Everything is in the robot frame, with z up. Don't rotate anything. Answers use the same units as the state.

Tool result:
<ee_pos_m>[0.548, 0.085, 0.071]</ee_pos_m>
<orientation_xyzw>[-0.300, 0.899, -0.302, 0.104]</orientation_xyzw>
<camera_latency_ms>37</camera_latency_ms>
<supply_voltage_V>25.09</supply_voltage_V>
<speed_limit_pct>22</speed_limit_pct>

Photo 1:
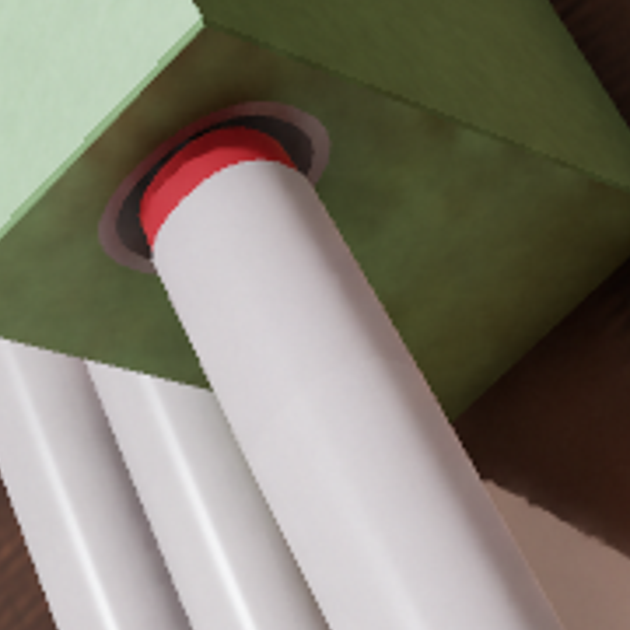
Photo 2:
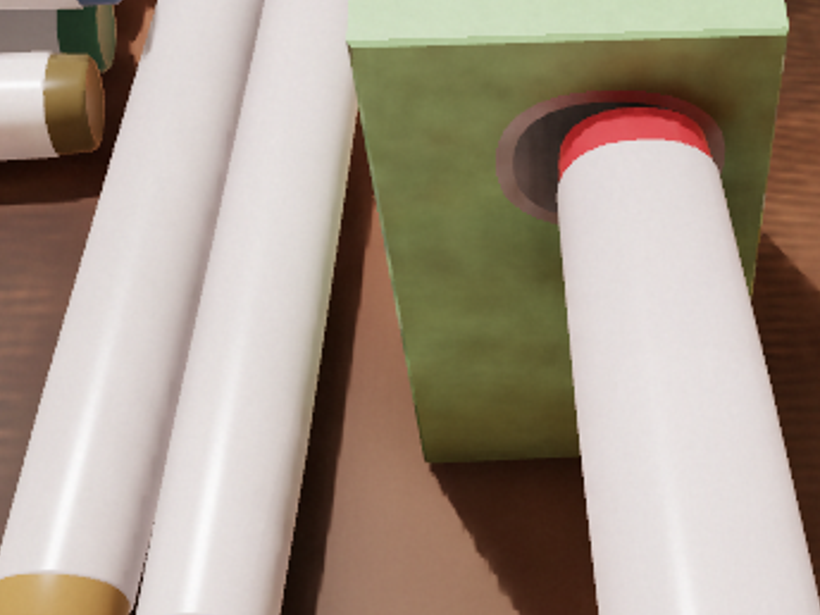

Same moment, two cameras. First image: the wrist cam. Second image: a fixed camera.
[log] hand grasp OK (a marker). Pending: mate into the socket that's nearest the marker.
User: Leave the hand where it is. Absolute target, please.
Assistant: [0.548, 0.085, 0.071]
